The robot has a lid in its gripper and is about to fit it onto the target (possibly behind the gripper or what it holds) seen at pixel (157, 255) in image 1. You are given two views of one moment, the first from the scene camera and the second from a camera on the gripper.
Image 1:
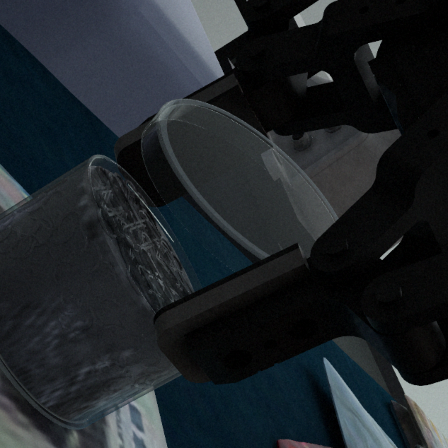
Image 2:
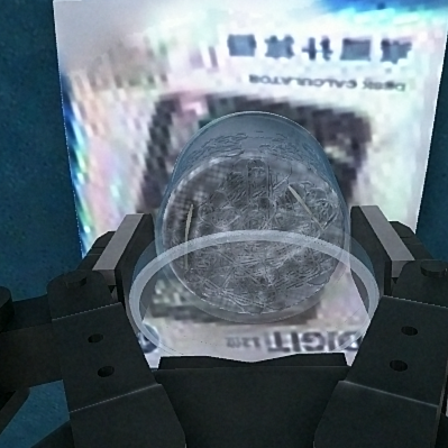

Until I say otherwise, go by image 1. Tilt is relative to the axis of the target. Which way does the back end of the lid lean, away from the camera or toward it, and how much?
Toward the camera, 15 degrees.

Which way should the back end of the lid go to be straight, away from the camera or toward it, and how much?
Away from the camera, 15 degrees.

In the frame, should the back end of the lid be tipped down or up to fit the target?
down

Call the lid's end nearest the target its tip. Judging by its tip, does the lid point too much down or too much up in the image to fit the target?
down
